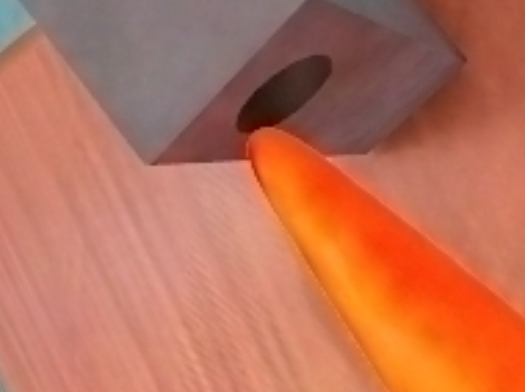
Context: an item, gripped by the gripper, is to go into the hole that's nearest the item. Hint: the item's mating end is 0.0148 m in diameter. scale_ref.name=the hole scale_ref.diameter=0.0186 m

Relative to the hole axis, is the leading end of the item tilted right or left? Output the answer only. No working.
left
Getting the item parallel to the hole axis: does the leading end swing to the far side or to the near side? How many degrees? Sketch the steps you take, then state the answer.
If it were straight, the item would be seen about 71° from end-on
It's seen about 70° from end-on
Its back end leans 71 - 70 = 1° to the near side, so its leading end points to the far side
So: 1 deg to the near side
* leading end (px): [254, 133]
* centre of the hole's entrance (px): [285, 95]
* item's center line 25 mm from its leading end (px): [360, 251]
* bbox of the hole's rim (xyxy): [236, 54, 332, 133]
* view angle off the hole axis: 70 deg
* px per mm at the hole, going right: 6.3
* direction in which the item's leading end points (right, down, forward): [-0.67, -0.74, 0.04]
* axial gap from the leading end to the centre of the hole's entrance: 2.1 mm
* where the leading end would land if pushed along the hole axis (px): [246, 122]
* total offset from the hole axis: 7.5 mm
